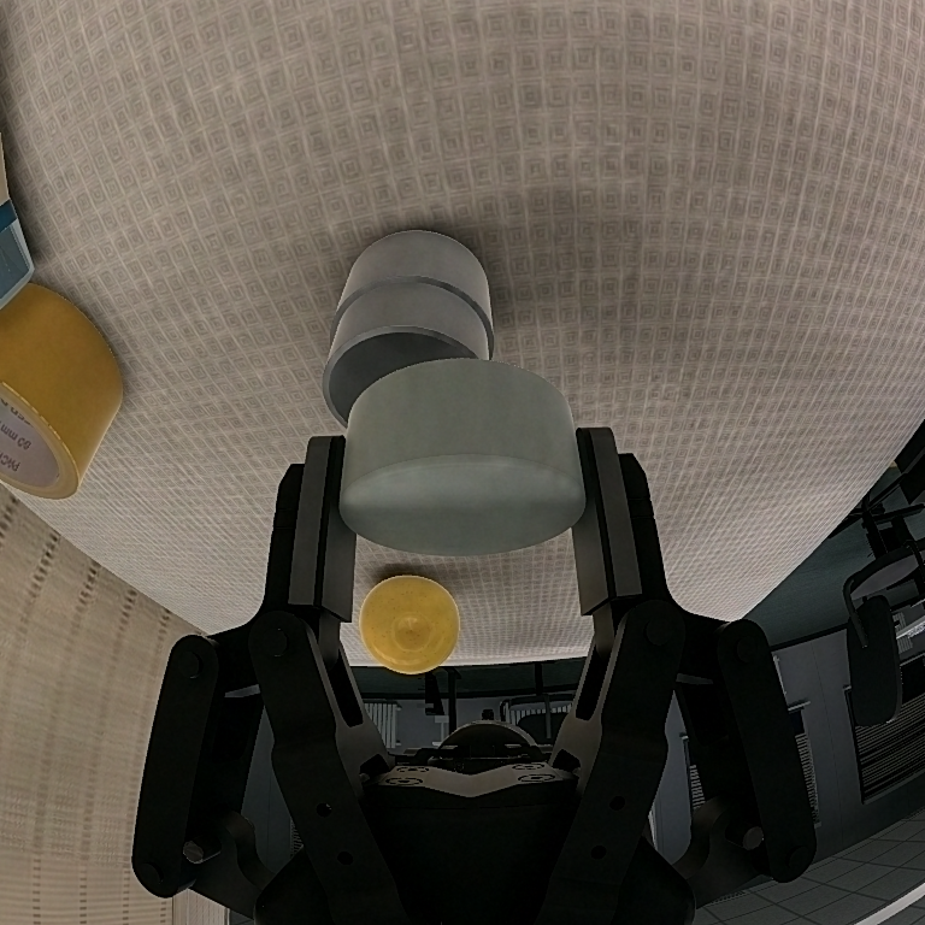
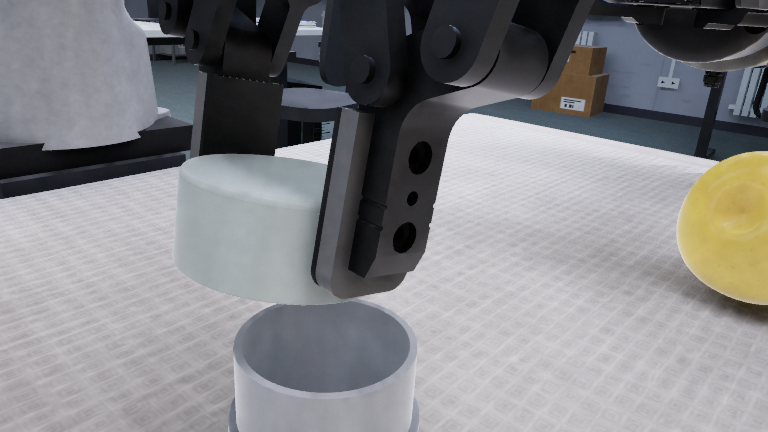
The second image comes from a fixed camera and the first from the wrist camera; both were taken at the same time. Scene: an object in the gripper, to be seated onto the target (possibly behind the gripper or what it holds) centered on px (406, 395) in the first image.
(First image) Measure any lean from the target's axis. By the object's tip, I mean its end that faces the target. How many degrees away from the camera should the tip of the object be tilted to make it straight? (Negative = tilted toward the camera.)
9°
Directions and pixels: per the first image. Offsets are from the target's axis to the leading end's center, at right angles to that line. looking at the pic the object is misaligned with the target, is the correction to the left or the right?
to the left
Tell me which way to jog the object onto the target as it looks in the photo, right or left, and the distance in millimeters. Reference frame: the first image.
Left, 13.8 millimeters
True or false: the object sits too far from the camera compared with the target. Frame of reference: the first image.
False
